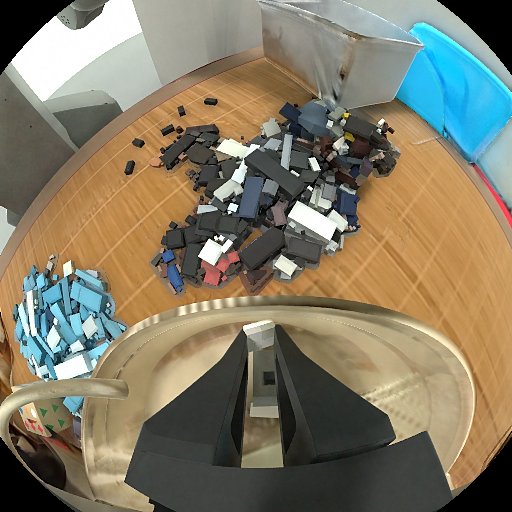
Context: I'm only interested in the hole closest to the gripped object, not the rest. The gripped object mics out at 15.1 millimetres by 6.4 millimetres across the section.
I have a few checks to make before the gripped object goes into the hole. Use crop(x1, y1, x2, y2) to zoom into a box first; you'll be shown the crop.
crop(210, 300, 320, 410)
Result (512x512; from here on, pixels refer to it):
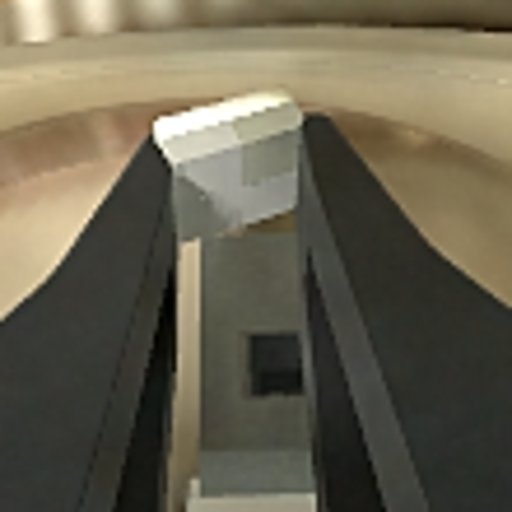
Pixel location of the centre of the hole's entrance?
(320, 361)
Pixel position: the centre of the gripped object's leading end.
(230, 205)
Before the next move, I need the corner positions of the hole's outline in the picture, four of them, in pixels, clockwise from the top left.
(247, 334), (386, 328), (396, 387), (249, 394)
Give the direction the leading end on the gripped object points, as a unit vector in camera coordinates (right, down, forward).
[0.02, 0.85, 0.52]
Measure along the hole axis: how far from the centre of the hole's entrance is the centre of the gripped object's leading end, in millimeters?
28.3 mm
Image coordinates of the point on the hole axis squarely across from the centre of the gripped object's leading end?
(334, 220)
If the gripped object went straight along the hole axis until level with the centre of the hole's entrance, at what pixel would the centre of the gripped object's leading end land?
(230, 347)
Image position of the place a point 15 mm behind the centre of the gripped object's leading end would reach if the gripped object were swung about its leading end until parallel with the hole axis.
(230, 108)
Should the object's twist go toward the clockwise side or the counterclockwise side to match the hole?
clockwise
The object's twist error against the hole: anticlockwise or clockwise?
The twist error is anticlockwise.
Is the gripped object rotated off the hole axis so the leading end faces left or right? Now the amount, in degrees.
0 degrees
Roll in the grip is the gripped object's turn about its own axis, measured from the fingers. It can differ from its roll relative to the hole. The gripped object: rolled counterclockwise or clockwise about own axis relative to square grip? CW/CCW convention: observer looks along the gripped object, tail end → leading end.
counterclockwise
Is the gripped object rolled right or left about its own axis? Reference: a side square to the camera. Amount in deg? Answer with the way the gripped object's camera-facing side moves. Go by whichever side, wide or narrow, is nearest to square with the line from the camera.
right, 20 degrees
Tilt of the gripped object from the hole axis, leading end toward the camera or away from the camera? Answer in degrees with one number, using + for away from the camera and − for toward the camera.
9
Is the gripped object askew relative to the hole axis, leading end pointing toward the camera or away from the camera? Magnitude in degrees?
away, 9 degrees
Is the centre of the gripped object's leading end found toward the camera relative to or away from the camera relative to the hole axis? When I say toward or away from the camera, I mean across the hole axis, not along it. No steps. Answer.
away
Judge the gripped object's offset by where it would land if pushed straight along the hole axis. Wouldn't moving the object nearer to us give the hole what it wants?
Yes
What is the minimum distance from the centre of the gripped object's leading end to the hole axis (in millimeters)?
12.1 mm
